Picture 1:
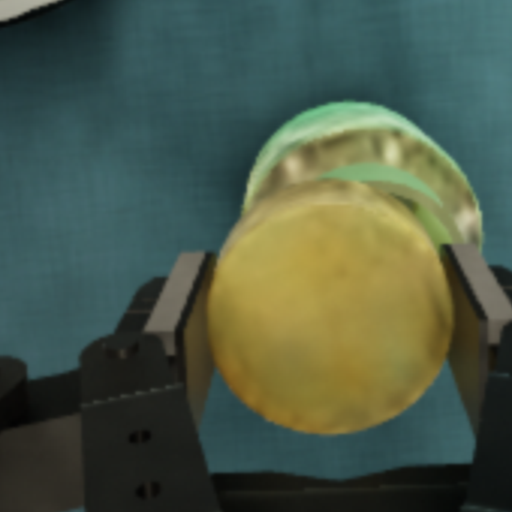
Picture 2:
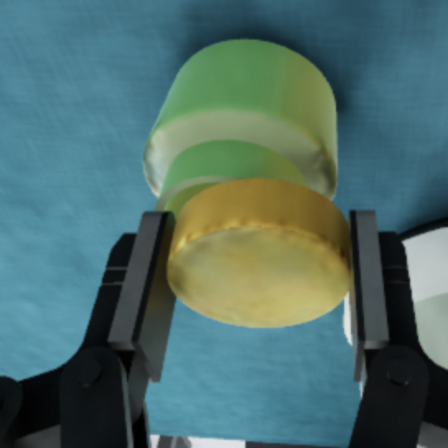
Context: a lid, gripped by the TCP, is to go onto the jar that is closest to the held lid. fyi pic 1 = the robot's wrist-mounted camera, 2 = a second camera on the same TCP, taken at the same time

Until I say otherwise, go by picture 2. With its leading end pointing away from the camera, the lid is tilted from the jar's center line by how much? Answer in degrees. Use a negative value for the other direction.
1.1

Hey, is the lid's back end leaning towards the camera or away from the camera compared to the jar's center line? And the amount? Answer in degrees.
1.1° towards

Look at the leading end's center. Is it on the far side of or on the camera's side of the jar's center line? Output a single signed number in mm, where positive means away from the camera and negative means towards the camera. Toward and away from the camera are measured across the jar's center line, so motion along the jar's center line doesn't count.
-2.3

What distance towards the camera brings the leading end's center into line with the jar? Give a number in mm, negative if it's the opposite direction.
-2.3

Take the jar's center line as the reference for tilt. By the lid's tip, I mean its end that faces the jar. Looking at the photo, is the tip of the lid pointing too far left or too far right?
It's pointing too far left.

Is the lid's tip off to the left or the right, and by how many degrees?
The left, 3.4°
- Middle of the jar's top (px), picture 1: (372, 276)
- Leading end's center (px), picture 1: (328, 287)
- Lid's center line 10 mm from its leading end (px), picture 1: (329, 310)
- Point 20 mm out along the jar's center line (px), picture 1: (386, 322)
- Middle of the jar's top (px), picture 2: (230, 226)
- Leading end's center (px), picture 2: (263, 236)
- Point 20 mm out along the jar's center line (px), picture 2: (217, 290)
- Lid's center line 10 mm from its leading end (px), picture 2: (260, 267)
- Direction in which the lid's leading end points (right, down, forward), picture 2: [0.00, -0.70, 0.71]
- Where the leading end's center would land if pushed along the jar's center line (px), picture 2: (264, 227)
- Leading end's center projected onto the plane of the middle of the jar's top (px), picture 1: (327, 281)

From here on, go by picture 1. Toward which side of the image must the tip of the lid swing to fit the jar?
Left

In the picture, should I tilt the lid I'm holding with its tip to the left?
Yes
